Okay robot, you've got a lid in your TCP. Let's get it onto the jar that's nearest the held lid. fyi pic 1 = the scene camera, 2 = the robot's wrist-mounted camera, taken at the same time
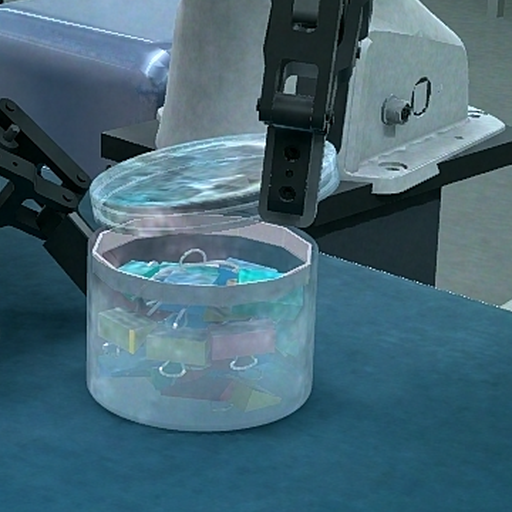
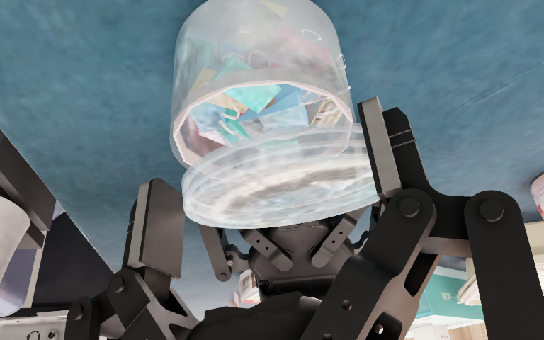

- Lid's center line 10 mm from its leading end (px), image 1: (213, 173)
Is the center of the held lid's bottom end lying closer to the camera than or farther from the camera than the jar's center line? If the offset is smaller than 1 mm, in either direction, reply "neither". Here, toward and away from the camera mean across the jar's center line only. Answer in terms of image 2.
Closer
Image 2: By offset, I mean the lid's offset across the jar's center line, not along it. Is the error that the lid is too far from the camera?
No
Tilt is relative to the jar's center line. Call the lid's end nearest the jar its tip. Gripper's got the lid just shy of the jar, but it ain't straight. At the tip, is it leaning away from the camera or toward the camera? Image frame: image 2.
Toward
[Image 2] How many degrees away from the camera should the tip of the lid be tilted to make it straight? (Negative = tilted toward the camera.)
10°
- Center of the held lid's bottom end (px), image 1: (217, 196)
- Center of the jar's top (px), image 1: (203, 248)
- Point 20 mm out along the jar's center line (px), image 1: (204, 203)
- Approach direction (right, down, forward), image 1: [-0.03, 0.95, 0.32]
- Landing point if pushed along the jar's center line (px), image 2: (287, 123)
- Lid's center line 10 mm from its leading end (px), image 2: (297, 194)
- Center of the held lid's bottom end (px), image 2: (293, 174)
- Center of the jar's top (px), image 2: (264, 142)
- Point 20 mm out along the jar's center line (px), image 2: (266, 175)
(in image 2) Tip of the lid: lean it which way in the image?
Right
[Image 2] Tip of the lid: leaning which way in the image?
Left
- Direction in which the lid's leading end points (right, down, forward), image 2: [-0.15, -0.93, 0.34]
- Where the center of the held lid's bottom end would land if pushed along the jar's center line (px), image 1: (214, 263)
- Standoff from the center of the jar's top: 28.9 mm
